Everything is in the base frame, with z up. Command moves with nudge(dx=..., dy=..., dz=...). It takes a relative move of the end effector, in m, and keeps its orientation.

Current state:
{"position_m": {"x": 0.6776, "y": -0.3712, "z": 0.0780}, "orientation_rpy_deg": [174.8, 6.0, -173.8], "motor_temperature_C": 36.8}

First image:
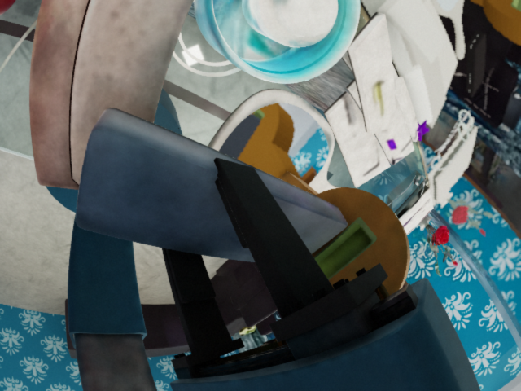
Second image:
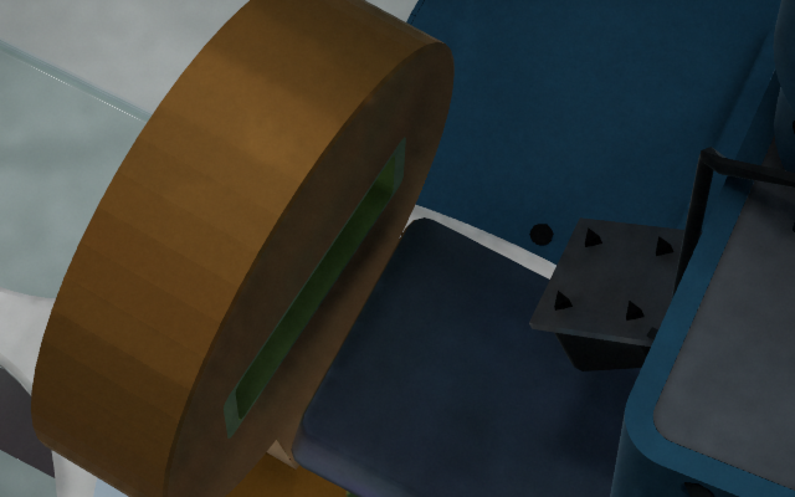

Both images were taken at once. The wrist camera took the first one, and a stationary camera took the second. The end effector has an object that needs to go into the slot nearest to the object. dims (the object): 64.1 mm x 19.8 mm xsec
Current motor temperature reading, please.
36.8 C
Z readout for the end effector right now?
0.0780 m
